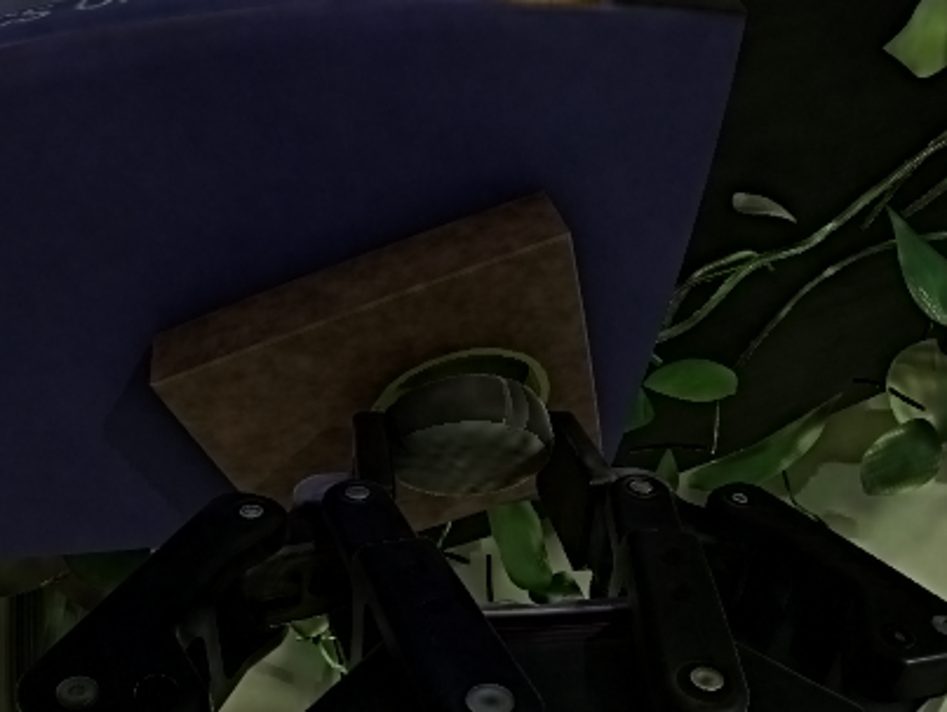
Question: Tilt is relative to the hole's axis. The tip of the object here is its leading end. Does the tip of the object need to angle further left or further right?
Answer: Further left
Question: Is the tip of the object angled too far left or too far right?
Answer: Too far right
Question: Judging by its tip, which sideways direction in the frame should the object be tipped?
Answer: Left
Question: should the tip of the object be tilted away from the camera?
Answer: yes
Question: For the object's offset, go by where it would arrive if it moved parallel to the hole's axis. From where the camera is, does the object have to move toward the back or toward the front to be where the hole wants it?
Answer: back
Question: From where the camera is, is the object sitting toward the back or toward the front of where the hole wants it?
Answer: front
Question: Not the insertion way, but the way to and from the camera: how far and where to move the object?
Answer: 4.4 mm farther from the camera
